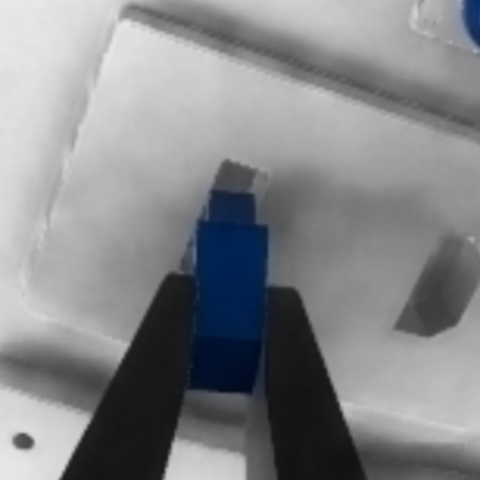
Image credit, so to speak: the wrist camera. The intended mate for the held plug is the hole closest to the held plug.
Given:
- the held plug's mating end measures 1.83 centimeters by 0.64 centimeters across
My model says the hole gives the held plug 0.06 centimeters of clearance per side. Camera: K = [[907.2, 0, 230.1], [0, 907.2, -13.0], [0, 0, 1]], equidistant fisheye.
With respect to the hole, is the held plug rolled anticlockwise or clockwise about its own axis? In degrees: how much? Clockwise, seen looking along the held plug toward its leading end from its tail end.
15 degrees anticlockwise

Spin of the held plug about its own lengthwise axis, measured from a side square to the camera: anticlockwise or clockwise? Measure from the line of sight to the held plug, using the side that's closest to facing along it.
clockwise

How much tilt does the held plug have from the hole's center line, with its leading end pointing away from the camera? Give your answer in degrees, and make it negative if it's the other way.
-9

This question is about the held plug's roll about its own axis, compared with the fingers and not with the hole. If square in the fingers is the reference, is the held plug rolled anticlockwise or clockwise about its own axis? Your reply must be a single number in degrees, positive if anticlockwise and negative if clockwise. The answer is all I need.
2

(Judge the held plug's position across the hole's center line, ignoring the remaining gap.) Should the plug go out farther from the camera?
No

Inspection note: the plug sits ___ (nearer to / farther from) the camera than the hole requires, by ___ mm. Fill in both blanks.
Farther from, 2 mm

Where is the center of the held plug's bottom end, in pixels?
(225, 243)

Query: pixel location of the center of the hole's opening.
(224, 224)

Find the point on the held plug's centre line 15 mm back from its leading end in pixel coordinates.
(224, 308)

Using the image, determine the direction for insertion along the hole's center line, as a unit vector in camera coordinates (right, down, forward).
[-0.05, -0.18, 0.98]

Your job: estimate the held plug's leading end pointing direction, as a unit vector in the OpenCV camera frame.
[0.01, -0.34, 0.94]

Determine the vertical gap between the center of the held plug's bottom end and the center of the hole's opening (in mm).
2

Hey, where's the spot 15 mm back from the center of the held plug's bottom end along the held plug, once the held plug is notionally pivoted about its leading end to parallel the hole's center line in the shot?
(231, 293)

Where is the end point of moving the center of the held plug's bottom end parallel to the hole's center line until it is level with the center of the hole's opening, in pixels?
(225, 236)
